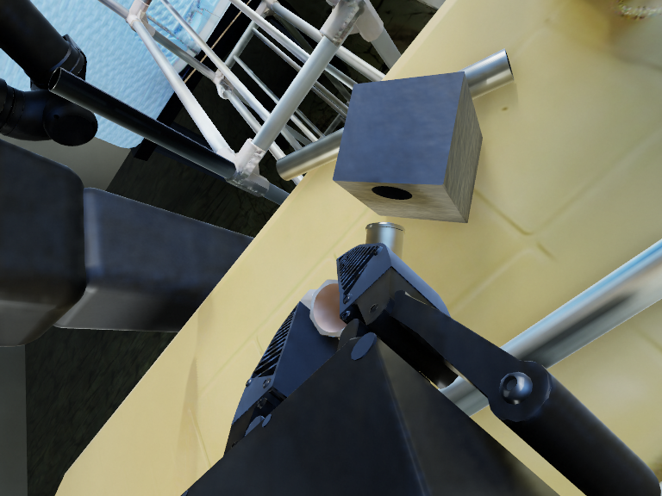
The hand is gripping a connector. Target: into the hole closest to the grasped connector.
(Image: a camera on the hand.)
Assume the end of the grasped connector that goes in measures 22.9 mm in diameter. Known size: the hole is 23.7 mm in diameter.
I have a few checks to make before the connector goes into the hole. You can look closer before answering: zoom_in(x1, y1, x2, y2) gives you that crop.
zoom_in(320, 150, 420, 250)
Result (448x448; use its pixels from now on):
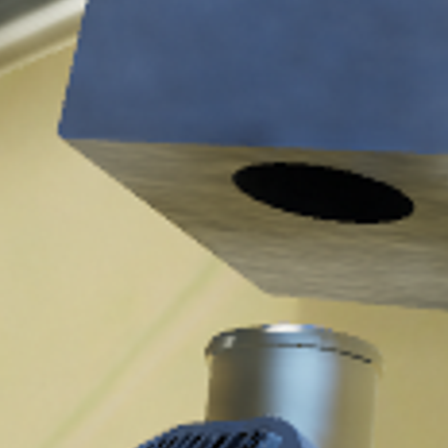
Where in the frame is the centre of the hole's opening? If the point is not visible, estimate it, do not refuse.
(322, 194)
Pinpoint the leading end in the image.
(296, 331)
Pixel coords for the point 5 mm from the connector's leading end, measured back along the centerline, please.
(293, 369)
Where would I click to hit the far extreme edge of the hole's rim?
(317, 219)
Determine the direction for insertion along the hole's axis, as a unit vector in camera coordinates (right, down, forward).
[0.21, -0.97, 0.11]
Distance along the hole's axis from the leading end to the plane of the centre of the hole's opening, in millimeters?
19 mm
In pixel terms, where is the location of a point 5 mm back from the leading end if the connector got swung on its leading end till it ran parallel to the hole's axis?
(289, 369)
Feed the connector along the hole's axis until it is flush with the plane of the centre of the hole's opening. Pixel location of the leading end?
(324, 193)
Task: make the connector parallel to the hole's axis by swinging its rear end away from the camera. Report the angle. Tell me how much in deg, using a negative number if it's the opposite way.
5
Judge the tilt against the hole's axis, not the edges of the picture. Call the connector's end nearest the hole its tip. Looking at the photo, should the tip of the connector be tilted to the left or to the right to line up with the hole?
To the right.
